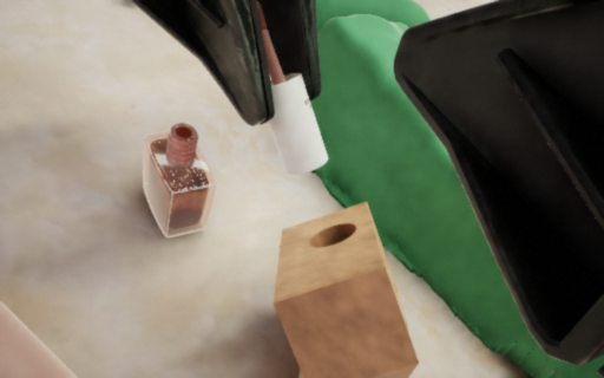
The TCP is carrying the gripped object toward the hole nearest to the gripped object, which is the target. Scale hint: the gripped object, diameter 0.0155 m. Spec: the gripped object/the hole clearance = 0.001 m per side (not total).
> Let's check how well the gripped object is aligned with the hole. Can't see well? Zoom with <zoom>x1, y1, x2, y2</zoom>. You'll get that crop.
<zoom>180, 0, 490, 310</zoom>
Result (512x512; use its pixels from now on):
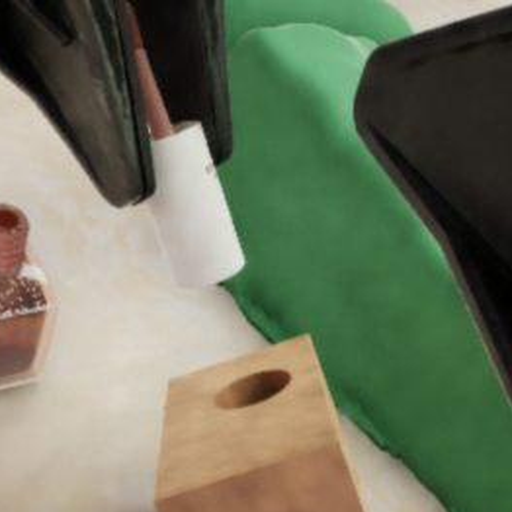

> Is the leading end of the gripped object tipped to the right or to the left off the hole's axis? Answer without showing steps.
left

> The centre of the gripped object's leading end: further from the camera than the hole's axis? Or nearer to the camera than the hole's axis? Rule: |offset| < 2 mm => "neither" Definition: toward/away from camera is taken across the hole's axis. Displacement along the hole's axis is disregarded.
further

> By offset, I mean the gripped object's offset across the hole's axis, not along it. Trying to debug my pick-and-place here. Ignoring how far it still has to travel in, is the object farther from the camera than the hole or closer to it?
Farther

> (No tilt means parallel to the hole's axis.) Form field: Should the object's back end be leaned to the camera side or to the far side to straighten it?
The back end should be leaned 3° to the far side.

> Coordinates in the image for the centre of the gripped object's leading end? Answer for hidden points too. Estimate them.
(210, 275)

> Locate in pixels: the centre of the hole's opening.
(251, 389)

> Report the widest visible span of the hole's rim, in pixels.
83 px

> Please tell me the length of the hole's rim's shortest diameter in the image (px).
29 px

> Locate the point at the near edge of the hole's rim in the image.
(257, 403)

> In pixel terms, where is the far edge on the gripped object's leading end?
(207, 266)

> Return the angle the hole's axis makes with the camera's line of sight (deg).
70°

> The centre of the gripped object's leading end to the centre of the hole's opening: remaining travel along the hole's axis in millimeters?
25 mm

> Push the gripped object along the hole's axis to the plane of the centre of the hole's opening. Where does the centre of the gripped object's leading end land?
(249, 381)
